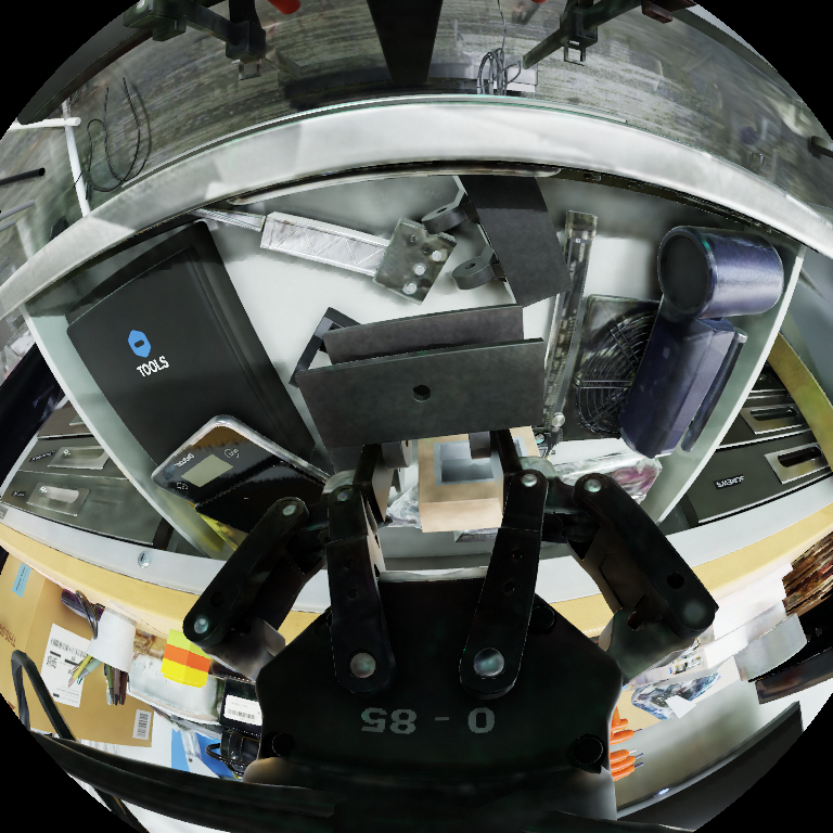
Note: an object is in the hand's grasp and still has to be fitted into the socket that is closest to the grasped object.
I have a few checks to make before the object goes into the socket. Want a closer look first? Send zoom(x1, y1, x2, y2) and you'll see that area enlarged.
zoom(210, 300, 610, 700)
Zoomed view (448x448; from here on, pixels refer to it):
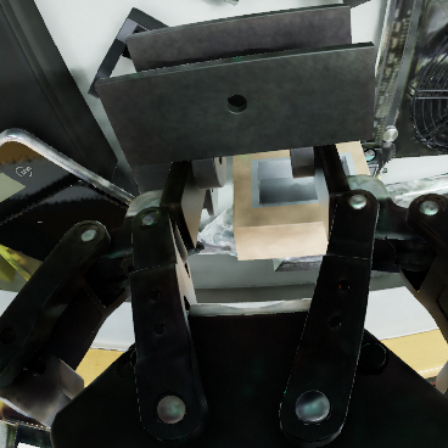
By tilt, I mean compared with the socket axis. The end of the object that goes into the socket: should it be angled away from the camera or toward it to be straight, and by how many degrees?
Away from the camera, 4°
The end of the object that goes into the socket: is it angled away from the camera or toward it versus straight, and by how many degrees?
Toward the camera, 4°
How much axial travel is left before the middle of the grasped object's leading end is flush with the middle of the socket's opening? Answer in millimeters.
28 mm
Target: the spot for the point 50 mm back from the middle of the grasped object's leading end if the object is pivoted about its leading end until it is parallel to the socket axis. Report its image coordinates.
(250, 61)
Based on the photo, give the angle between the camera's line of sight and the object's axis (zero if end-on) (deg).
45 degrees
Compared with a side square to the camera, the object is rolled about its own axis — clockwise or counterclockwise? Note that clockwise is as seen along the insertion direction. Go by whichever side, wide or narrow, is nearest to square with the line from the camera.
clockwise
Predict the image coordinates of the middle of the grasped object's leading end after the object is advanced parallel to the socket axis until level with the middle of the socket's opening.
(261, 217)
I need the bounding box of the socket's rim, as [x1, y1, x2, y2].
[256, 155, 356, 204]
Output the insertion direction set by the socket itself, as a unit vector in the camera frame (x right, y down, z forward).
[0.10, 0.73, 0.67]
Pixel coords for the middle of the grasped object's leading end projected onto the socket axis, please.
(307, 134)
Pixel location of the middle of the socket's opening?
(304, 178)
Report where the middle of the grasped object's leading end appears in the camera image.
(259, 175)
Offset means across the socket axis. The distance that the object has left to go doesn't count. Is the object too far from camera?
No
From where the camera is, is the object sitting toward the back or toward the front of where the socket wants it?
front
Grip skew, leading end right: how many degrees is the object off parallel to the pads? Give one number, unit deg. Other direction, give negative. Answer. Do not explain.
1
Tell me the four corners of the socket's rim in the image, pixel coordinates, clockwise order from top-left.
(256, 161), (345, 155), (356, 196), (258, 204)
